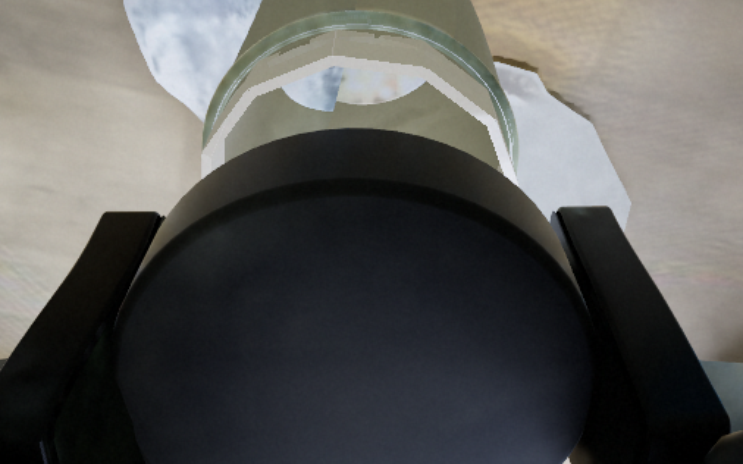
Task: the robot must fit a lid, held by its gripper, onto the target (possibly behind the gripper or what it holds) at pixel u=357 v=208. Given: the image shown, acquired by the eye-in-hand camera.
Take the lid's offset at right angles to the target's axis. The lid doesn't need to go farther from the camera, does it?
No, it doesn't.
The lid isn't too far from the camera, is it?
Yes, it is.
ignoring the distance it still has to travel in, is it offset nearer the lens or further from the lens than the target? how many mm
further from the lens, 3.3 mm
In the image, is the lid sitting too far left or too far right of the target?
Right
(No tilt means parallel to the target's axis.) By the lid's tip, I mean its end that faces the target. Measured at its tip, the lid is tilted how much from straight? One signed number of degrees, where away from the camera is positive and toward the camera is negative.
+6°
